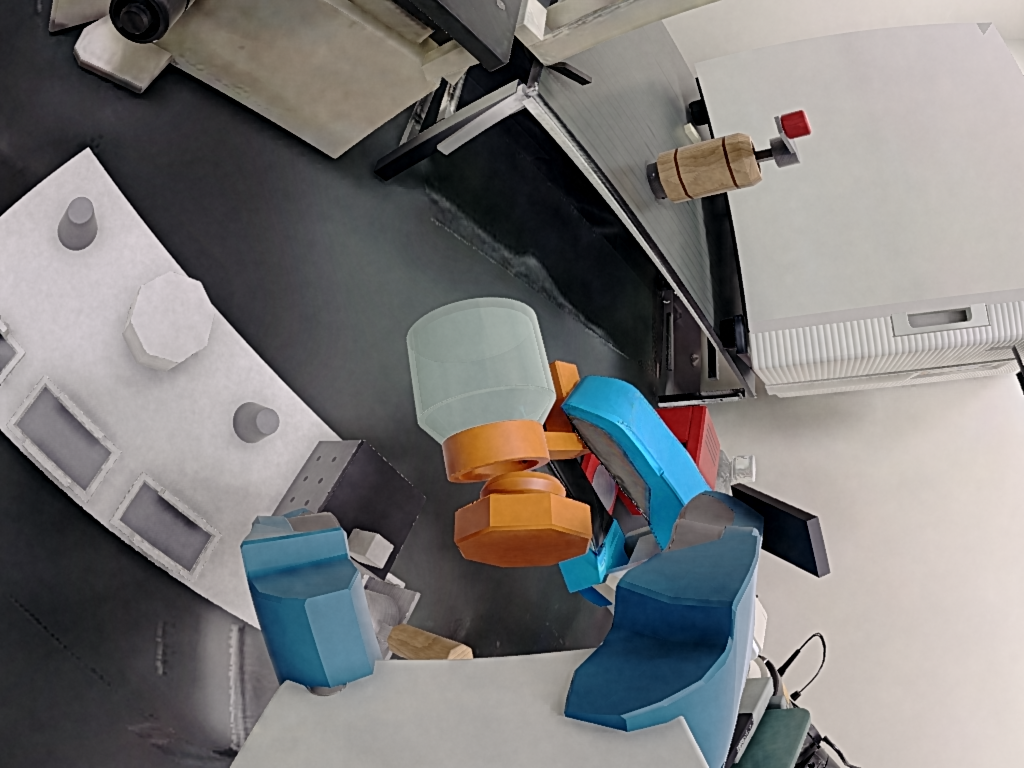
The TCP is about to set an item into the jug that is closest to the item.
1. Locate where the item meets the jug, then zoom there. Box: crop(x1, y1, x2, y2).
crop(380, 370, 630, 620)
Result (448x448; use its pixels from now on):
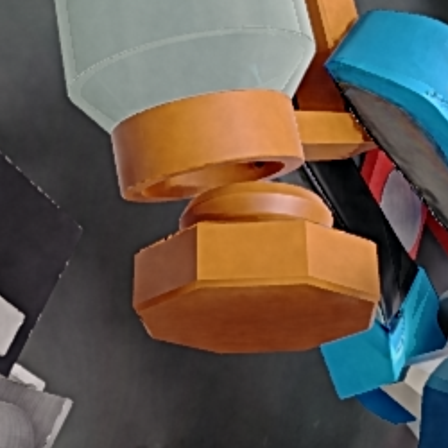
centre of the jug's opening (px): (213, 180)
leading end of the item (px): (255, 212)
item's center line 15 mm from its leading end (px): (257, 283)
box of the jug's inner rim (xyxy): [141, 160, 285, 197]
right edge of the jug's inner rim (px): (285, 165)
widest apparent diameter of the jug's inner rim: 147 px
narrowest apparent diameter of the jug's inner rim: 24 px
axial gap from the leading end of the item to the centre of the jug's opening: 0.0101 m
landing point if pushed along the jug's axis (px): (245, 163)
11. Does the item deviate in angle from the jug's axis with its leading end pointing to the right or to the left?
right
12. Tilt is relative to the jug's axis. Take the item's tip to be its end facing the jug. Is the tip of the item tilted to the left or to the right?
The tip is tilted to the right.
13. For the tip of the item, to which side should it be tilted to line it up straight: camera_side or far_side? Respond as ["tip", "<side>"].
["tip", "camera_side"]
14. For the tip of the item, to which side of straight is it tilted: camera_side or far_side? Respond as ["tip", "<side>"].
["tip", "far_side"]
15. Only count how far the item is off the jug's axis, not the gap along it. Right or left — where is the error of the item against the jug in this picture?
Right
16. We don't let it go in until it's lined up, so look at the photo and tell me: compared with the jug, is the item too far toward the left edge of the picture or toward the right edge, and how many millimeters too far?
Toward the right edge, 7.1 mm
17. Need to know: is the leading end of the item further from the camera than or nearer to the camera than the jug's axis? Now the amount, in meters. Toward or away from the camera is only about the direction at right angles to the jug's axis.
Can't tell exactly from this view: probably between 0.0150 m nearer and 0.0040 m nearer. A closer look or another angle would help.
